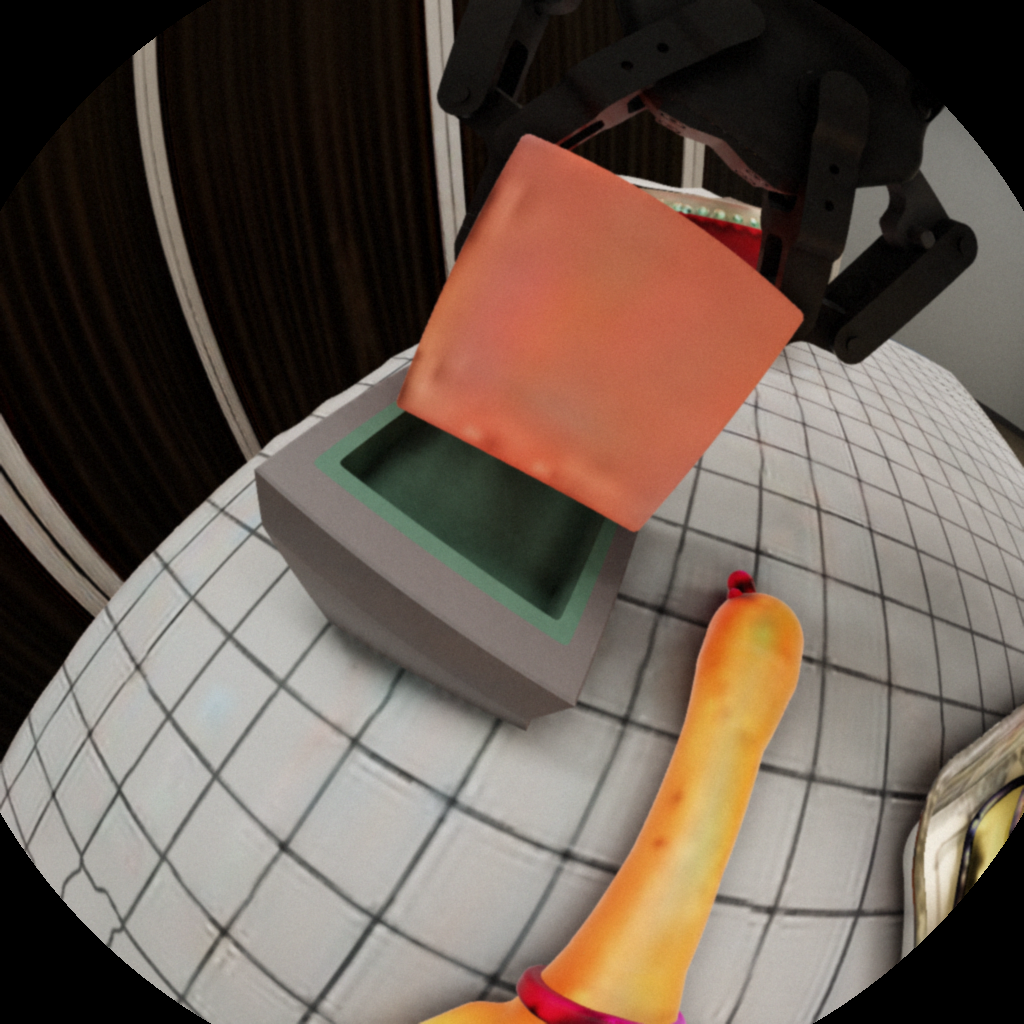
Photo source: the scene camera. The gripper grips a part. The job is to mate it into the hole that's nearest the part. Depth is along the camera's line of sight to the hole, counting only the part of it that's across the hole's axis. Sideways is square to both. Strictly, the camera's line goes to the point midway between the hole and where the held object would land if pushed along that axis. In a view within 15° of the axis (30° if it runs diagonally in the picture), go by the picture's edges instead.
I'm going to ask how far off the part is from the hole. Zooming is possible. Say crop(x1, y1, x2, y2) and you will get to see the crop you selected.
crop(170, 90, 740, 660)
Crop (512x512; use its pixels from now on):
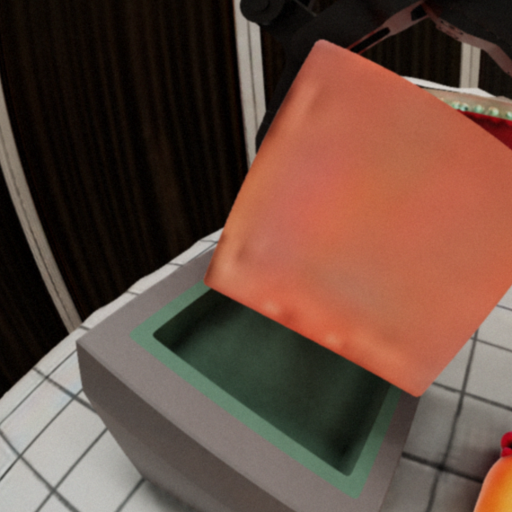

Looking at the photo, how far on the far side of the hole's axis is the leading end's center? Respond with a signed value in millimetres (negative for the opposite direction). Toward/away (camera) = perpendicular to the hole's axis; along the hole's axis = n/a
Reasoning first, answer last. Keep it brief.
Leading end at (328, 297), hole at (301, 339)
Gap along the axis ≈ 9.9 mm
Pushed straight in, it lands at (316, 316)
Its miss has a component of 27.1 px to the far side
Scale that way ≈ 1.85 px/mm
Offset = 27.1 / 1.85 = 14.6 mm
Answer: 14.6

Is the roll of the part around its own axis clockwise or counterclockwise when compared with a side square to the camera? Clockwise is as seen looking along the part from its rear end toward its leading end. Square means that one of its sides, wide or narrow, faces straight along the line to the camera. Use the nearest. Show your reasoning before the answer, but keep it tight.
Across its leading end, its midline runs from (240, 251) to (410, 344)
Square to the camera, that would run from (244, 249) to (410, 348)
So it's rolled about 5° counterclockwise
Answer: counterclockwise

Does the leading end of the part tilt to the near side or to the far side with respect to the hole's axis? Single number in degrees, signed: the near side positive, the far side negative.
14

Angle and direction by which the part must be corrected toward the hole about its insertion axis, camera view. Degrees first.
11° clockwise

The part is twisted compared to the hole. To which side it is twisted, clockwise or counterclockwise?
Counterclockwise
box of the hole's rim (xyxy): [150, 247, 407, 479]
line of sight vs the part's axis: 69 deg
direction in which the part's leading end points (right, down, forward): [-0.45, 0.70, 0.56]
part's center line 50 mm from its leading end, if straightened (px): (407, 178)
